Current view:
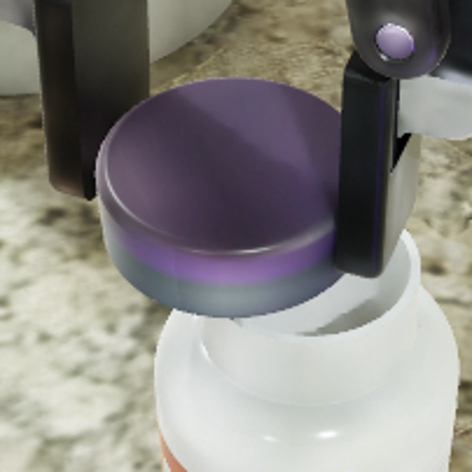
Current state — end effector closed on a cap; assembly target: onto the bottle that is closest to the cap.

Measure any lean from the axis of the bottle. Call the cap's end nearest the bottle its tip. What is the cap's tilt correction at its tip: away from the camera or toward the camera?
The tip needs 2° toward the camera.
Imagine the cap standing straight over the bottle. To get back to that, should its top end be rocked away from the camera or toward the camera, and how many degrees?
Away from the camera, 2 degrees.
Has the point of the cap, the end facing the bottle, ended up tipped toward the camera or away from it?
Away from it
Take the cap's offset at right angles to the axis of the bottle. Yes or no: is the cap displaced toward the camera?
No
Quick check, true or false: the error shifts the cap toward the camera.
False
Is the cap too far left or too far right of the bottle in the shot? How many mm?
Left, 11 mm
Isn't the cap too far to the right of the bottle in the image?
No
